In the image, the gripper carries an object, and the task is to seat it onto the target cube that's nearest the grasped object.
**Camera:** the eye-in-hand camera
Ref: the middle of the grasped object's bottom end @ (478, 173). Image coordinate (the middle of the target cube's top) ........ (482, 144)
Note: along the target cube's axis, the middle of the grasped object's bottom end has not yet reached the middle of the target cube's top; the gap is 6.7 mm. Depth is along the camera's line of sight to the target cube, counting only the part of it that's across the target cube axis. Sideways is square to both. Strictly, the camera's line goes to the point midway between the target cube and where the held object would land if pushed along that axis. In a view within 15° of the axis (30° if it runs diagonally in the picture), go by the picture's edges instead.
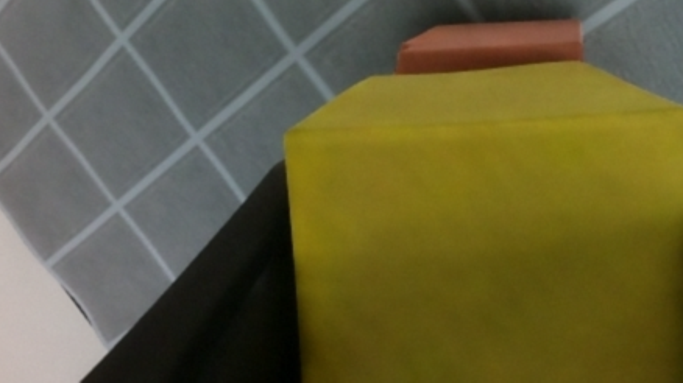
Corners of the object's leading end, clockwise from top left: (368, 70), (581, 60), (588, 276), (380, 281)
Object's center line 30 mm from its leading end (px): (485, 282)
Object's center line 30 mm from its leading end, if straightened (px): (417, 314)
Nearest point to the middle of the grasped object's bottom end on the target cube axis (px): (475, 161)
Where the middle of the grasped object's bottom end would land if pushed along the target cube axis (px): (486, 156)
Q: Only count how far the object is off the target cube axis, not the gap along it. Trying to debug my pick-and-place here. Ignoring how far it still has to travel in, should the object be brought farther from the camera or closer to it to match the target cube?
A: Closer
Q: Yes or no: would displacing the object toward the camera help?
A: Yes
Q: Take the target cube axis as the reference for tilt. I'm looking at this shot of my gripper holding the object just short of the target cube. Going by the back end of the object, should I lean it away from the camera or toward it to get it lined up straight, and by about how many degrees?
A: Away from the camera, 12.1°
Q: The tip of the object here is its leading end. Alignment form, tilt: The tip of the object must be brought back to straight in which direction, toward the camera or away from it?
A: The tip must be brought back 12.1° toward the camera.
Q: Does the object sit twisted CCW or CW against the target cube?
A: It sits twisted 2.1° CW.
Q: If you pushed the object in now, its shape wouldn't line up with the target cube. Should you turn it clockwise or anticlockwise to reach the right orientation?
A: Turn it anticlockwise.
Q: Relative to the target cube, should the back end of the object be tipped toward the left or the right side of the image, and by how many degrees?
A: Toward the left side, 8.6 degrees
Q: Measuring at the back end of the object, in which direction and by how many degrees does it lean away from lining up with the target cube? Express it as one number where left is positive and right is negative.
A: -8.6°
